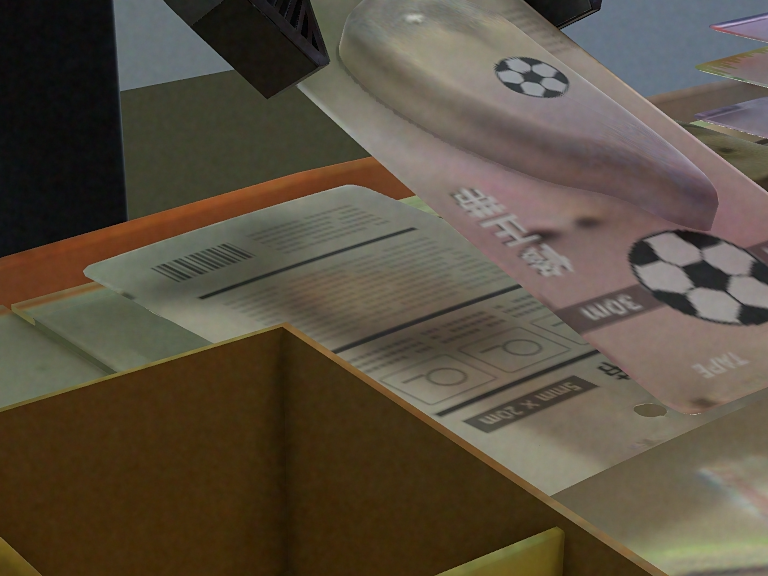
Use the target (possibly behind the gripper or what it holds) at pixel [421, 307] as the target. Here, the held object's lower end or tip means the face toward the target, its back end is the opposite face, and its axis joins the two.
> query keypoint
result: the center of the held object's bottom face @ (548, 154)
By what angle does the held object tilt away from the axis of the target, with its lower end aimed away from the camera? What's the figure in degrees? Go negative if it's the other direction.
15

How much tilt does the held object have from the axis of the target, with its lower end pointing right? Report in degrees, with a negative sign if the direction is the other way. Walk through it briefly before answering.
Lower end at (548, 154)
10 mm back along its center line: (559, 117)
If it were straight, that would be at (550, 111)
The difference has a component of 8.9 px right
At about 4.53 px/mm, that's 8.9 / 4.53 = 2.0 mm
Its back end leans asin(2.0 / 10) = 12° that way, so its lower end points left
=> -12

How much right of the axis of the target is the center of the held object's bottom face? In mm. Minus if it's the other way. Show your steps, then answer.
Lower end at (548, 154), target at (421, 307)
Gap along the axis ≈ 38.0 mm
Pushed straight on, it lands at (541, 309)
Its miss has a component of 119.7 px right
Scale that way ≈ 4.26 px/mm
Offset = 119.7 / 4.26 = 28.1 mm
=> 28.1
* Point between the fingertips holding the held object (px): (454, 101)
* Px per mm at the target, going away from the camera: 1.7
